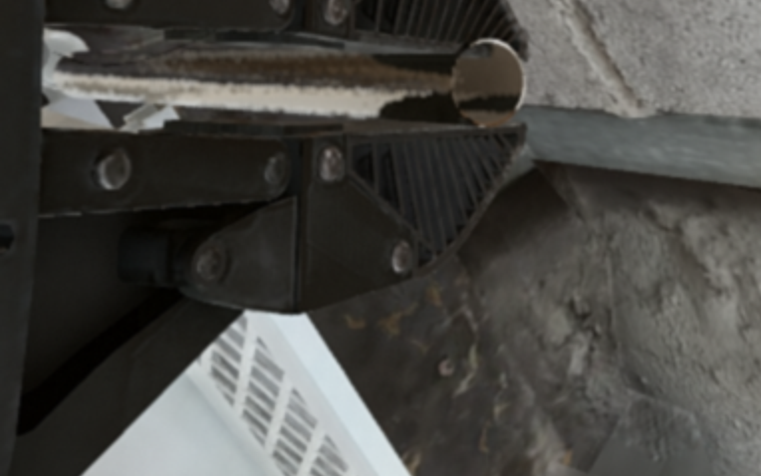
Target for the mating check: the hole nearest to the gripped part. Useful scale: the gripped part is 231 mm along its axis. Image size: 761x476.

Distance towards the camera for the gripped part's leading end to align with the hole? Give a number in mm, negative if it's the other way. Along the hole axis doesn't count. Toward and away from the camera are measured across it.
-5
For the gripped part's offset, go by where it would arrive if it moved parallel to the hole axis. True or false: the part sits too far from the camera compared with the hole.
False
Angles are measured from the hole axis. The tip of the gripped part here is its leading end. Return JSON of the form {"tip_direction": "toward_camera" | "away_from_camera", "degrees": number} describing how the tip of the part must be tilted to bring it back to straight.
{"tip_direction": "toward_camera", "degrees": 9.1}
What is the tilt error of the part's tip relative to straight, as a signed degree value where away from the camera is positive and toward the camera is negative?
+9.1°
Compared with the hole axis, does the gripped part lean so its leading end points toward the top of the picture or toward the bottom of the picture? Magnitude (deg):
3.1 deg down
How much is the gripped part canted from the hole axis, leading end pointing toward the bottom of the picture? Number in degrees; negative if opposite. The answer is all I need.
3.1
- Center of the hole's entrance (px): (58, 60)
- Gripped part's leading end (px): (81, 74)
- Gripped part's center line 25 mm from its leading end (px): (106, 75)
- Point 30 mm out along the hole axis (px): (100, 67)
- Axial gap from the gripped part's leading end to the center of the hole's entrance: 29 mm
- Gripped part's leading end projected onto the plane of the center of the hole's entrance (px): (40, 66)
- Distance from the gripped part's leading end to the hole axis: 6 mm
